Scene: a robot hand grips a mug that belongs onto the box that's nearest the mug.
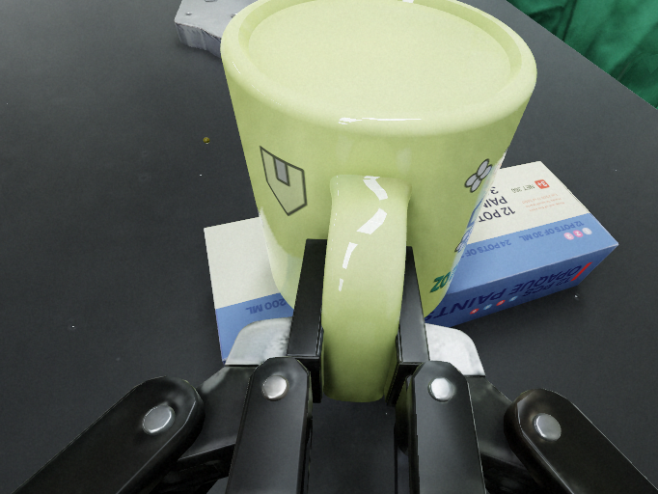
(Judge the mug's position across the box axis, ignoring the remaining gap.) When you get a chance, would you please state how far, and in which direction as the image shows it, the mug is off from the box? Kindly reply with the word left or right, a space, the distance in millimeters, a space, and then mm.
left 26.6 mm
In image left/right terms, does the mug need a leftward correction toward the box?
No
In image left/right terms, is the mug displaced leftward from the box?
Yes
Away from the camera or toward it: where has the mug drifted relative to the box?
Toward it
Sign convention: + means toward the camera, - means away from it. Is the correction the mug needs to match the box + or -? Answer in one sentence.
The correction is -.
